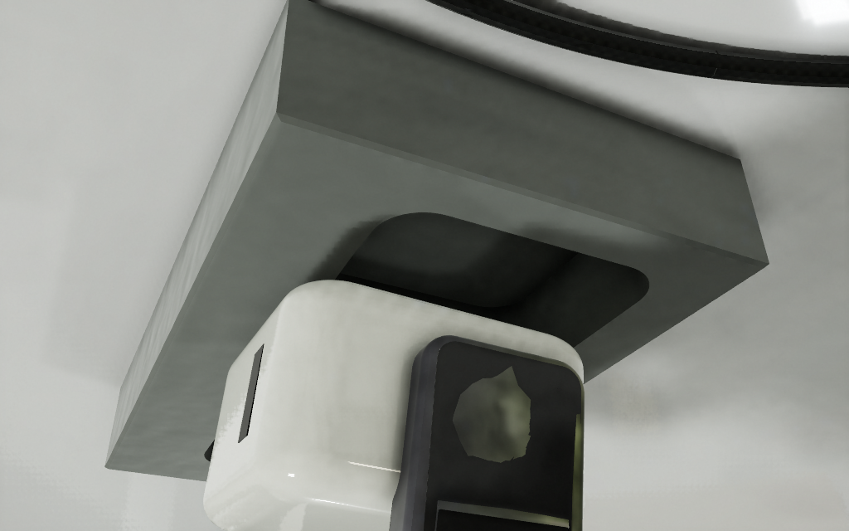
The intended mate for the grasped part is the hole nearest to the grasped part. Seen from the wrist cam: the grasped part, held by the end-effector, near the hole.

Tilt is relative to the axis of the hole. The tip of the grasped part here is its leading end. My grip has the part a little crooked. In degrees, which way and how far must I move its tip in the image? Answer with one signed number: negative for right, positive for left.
5.3°
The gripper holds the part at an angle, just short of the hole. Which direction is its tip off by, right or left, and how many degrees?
Right, 5.3 degrees
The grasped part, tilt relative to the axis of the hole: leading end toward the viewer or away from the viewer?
Toward
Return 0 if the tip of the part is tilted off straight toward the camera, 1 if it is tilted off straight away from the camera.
0
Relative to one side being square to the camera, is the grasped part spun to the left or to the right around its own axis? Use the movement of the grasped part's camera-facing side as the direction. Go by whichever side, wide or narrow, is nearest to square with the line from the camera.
Right
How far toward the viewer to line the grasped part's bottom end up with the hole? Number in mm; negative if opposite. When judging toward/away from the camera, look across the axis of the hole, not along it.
-2.9
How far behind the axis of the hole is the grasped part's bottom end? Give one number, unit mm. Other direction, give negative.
-2.9
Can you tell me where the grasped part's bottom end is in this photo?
[398, 348]
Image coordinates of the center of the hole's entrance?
[465, 313]
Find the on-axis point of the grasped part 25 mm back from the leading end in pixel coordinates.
[381, 512]
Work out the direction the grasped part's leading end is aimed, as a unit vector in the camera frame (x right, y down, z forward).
[0.08, -0.89, 0.45]
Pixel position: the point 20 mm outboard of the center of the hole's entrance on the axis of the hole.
[470, 430]
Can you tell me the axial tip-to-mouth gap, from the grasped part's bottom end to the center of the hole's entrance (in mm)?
7.5 mm
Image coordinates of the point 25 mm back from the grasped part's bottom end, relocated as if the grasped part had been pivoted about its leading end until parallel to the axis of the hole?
[397, 509]
